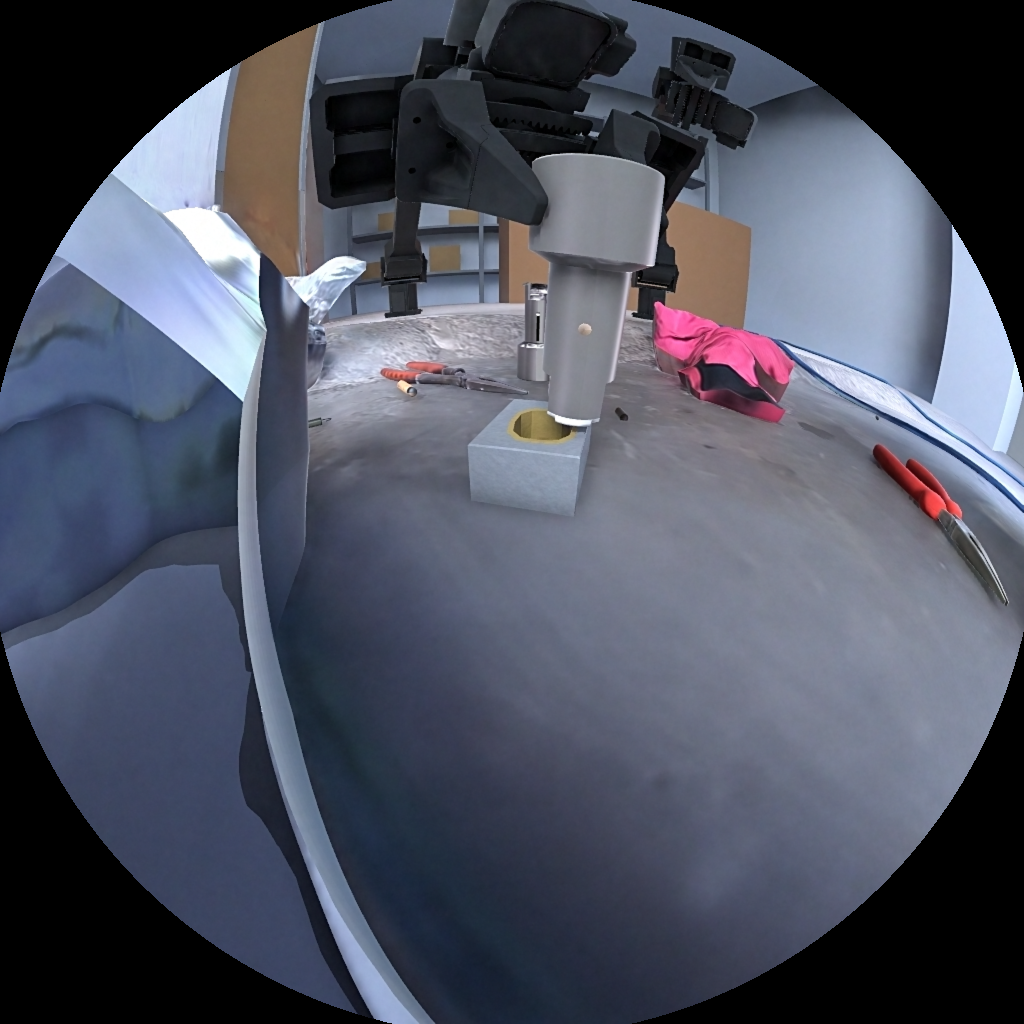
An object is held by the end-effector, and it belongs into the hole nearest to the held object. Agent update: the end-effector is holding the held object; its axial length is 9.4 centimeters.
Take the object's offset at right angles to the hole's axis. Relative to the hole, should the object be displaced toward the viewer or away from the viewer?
Toward the viewer
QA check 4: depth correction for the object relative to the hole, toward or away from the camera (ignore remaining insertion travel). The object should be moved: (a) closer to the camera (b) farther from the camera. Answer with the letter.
a
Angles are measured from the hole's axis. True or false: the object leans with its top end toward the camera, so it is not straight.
True
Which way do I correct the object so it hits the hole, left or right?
left
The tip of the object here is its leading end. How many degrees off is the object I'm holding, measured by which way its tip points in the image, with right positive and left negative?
-3°
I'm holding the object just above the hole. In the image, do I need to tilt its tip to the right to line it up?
Yes
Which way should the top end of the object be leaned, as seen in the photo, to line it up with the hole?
Left
